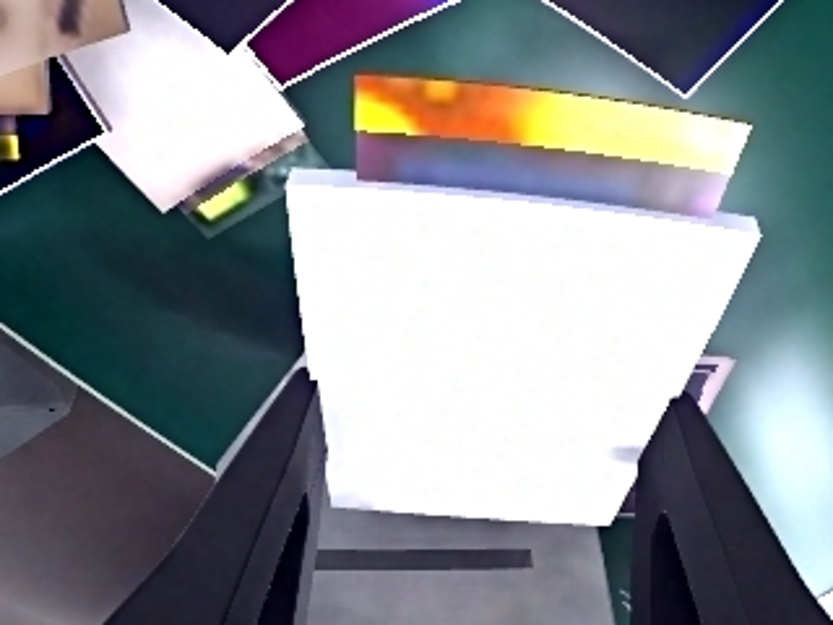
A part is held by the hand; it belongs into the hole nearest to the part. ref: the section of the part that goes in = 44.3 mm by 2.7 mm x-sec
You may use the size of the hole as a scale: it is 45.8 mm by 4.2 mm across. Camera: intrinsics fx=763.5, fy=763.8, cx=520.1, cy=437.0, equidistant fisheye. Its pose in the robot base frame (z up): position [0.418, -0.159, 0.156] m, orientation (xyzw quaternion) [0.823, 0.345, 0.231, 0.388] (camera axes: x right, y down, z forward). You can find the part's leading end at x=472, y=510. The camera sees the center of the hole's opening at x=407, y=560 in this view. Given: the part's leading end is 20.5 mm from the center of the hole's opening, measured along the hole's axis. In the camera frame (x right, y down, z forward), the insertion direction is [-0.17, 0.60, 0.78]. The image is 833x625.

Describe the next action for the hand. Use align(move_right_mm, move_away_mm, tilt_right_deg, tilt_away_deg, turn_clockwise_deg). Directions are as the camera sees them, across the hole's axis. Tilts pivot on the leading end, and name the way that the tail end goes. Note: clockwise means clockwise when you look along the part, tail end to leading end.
align(-9.5, 0.4, 1, 6, -6)
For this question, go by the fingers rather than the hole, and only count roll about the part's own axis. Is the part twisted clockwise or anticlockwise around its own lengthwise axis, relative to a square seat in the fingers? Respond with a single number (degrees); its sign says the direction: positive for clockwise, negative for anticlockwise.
-1.5
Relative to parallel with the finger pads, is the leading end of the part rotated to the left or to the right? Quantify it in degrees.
Left, 0.2°
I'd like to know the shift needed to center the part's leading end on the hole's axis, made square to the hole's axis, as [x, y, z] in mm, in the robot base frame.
[-7.2, -5.8, -2.1]
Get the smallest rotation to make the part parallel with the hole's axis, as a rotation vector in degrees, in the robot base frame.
[-4, -3, -2]
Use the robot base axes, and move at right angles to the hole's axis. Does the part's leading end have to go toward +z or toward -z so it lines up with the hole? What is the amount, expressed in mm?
-z, 2.1 mm
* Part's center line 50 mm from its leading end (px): x=515, y=293
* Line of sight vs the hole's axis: 28.1°
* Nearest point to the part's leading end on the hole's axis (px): x=412, y=498
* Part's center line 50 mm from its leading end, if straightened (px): x=527, y=263
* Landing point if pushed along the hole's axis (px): x=459, y=570
